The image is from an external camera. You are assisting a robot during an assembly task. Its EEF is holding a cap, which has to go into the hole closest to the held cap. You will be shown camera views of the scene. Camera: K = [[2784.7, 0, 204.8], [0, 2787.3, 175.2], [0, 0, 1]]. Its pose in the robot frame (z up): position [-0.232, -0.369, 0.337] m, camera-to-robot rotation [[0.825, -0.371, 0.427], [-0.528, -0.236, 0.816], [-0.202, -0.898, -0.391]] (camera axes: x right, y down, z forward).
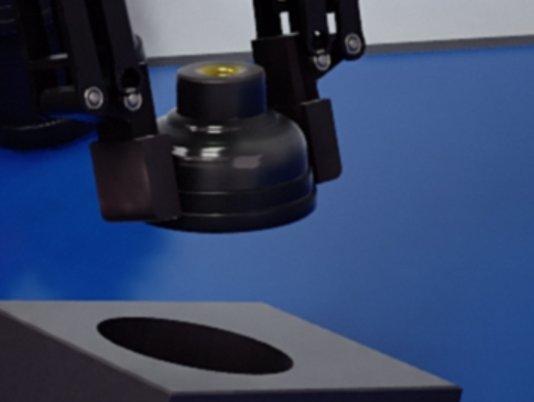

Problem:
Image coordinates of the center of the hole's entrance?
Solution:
(195,345)
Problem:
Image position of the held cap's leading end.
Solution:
(223,208)
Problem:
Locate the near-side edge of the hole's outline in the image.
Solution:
(191,367)
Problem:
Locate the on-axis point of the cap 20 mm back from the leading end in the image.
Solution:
(221,120)
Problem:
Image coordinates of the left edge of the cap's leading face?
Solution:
(129,208)
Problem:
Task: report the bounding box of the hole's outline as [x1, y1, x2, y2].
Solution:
[97, 316, 293, 374]
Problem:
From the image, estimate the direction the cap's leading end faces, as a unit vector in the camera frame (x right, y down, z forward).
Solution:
[0.02, 0.97, 0.26]
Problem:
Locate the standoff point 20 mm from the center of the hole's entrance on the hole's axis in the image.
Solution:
(212,257)
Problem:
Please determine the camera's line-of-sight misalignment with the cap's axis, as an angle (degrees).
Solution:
74.3°
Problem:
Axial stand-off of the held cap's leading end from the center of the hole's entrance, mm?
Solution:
31 mm
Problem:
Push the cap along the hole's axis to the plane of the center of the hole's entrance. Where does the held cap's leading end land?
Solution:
(196,344)
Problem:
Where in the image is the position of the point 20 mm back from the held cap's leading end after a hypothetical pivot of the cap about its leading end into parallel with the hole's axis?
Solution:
(240,119)
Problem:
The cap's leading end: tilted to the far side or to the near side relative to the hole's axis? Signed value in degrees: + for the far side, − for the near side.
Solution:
6.2
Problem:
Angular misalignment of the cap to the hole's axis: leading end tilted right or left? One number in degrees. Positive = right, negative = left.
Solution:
11.8
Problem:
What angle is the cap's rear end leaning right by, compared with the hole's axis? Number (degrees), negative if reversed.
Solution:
-11.8
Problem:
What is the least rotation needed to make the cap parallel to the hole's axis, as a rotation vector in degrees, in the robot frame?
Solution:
[1, 13, -1]
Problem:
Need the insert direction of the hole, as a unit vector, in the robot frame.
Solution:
[-0.45, 0.00, -0.89]
